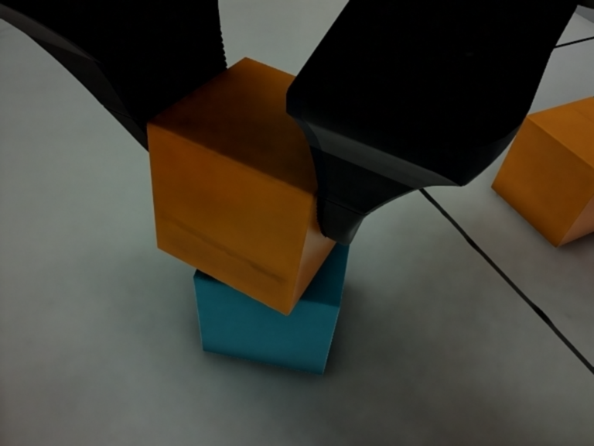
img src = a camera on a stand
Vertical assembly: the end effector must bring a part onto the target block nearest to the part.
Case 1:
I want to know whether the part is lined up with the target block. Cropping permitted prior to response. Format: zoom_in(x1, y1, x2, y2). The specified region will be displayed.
zoom_in(100, 20, 430, 350)
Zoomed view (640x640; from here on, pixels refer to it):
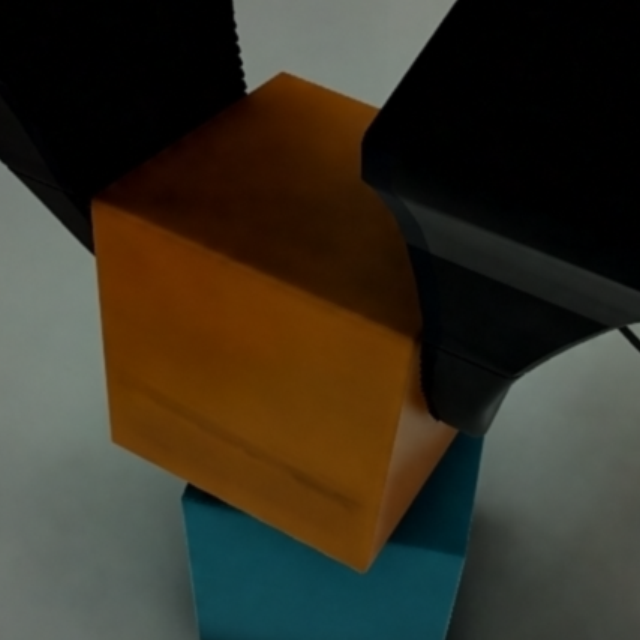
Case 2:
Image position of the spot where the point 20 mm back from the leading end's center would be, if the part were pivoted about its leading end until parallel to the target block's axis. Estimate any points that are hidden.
[311, 317]
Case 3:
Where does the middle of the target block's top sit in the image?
[351, 421]
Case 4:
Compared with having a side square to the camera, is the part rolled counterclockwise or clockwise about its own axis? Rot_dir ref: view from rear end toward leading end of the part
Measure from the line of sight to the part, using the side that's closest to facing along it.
clockwise
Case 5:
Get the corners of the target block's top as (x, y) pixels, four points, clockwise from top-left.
[258, 310], [498, 355], [467, 559], [177, 500]
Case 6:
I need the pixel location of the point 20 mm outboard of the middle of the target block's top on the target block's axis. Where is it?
[359, 324]
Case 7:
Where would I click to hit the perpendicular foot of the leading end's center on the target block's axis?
[352, 408]
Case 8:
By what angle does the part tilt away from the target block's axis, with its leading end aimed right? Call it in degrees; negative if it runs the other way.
-4
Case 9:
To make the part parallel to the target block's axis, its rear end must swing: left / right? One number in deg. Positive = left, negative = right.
4
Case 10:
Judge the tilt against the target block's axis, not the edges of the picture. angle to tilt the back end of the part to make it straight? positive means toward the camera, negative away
+3°
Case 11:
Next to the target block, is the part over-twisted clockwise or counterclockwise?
clockwise
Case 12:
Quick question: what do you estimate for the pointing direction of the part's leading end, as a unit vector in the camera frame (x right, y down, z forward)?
[-0.14, 0.71, 0.69]
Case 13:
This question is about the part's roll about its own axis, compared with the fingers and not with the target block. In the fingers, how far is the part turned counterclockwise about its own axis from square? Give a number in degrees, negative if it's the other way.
-1
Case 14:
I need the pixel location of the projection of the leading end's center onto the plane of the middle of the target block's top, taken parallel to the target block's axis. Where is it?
[307, 431]
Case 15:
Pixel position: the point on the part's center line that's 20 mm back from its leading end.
[321, 313]
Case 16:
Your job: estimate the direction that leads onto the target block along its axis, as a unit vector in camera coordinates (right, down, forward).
[-0.08, 0.68, 0.73]
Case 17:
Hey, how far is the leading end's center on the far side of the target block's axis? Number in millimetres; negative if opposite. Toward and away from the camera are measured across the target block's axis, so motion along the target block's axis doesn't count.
-2.4
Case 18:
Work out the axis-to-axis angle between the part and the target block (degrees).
4
